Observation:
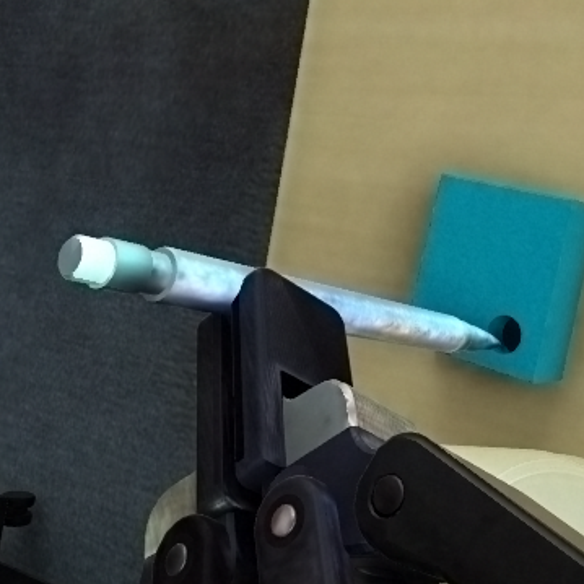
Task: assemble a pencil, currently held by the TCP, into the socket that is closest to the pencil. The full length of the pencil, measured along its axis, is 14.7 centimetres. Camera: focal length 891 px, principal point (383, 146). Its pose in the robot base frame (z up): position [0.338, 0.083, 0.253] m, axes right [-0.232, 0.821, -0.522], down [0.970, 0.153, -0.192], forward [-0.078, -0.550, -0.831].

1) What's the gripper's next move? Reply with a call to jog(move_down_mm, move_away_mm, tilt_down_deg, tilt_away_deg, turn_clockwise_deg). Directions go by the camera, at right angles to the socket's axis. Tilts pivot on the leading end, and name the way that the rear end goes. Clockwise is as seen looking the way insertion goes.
jog(-2.8, -0.4, 5, 0, 0)
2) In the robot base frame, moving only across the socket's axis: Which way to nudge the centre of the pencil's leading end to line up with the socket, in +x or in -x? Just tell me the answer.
-x
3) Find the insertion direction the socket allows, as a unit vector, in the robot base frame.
[0.00, 0.00, -1.00]
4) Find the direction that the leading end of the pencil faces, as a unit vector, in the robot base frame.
[0.08, 0.02, -1.00]
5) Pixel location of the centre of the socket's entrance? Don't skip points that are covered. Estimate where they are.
(503, 334)
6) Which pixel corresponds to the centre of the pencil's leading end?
(500, 344)
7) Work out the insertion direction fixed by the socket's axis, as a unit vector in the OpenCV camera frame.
[0.52, 0.19, 0.83]
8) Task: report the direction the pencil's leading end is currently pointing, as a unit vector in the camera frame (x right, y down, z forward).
[0.52, 0.28, 0.81]
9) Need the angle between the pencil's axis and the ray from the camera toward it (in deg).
24°
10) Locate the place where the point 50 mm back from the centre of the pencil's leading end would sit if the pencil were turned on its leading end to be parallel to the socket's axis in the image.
(409, 343)
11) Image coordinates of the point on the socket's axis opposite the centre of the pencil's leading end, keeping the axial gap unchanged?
(501, 334)
